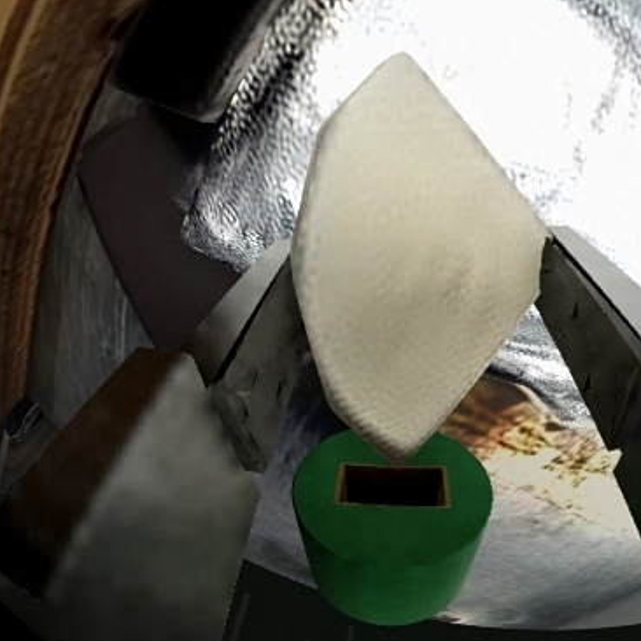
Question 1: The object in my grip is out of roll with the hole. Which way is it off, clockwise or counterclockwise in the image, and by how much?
Counterclockwise, by 18°.

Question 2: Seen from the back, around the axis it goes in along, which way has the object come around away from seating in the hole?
Counterclockwise

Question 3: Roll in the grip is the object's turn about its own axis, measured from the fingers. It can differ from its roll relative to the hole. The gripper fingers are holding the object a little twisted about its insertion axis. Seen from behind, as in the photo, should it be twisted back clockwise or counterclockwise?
Clockwise

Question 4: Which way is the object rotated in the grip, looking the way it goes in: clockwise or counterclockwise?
counterclockwise

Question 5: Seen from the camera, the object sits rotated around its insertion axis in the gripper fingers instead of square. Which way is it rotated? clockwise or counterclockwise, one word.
counterclockwise
